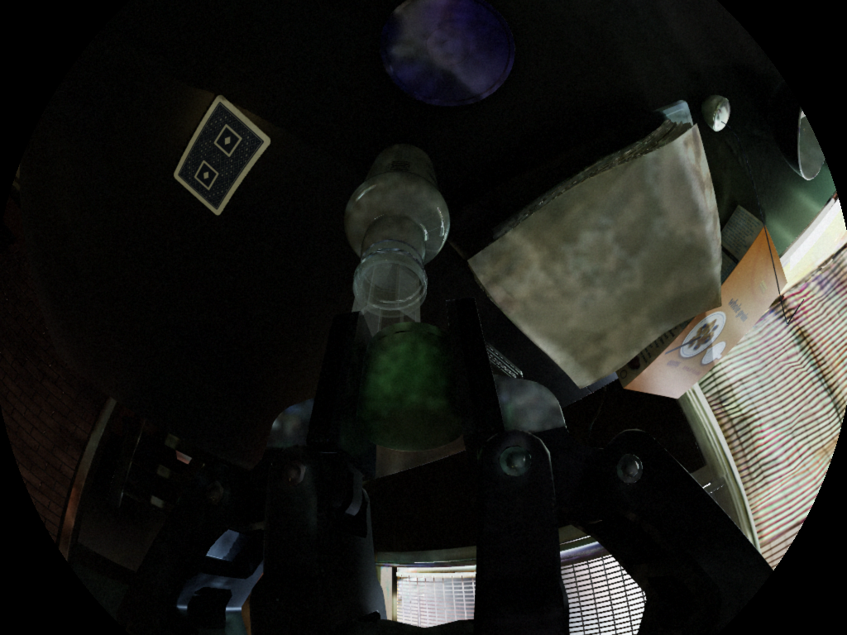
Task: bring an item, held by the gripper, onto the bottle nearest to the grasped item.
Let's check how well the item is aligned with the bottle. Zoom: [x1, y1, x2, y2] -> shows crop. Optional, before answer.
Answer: [310, 250, 560, 500]
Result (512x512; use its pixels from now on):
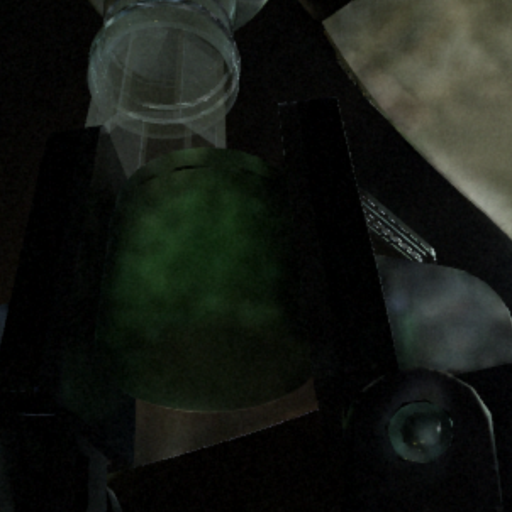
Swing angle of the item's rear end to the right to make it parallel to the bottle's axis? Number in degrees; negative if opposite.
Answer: 1
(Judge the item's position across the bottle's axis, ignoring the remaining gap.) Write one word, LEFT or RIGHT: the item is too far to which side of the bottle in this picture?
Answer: RIGHT
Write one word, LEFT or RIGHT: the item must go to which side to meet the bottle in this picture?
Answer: LEFT
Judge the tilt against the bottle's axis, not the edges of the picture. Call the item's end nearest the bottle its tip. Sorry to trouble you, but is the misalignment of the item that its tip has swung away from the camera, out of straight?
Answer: Yes
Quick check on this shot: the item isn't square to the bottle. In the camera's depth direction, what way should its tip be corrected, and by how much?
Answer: Toward the camera, 4°
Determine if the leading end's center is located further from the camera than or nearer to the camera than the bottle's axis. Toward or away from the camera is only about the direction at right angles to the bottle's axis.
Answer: Further
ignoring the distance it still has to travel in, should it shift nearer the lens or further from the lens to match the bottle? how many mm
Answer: nearer the lens, 3 mm
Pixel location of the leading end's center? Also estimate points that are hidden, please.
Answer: (208, 217)
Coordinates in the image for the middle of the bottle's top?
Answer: (155, 165)
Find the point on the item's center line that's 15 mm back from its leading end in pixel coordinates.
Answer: (208, 311)
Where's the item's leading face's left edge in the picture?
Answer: (114, 213)
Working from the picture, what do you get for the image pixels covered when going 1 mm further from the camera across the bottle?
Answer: 5.1
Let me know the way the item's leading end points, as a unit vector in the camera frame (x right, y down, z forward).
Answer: [-0.02, -0.63, 0.77]
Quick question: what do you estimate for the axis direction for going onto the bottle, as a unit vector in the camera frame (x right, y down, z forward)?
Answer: [-0.03, -0.69, 0.73]
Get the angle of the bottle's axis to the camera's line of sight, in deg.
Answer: 46°
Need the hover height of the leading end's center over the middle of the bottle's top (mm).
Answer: 6 mm
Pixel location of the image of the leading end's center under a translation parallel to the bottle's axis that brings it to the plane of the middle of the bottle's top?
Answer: (208, 183)
